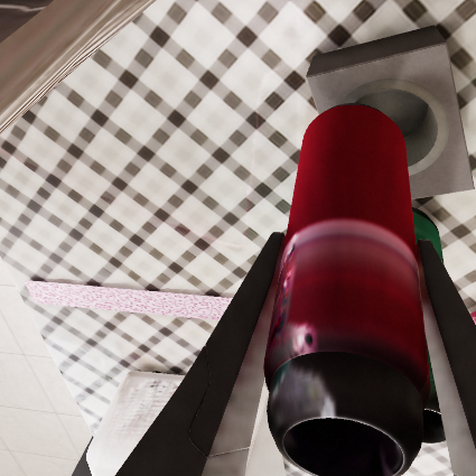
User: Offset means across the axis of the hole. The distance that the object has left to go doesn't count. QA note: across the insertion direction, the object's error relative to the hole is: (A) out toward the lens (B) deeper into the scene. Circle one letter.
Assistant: A
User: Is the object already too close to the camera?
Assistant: Yes
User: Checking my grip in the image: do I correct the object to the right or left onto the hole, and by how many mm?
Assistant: Right, 19.2 mm
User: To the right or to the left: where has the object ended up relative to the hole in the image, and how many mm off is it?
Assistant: To the left, 19.2 mm
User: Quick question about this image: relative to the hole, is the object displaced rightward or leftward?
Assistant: It's displaced leftward.
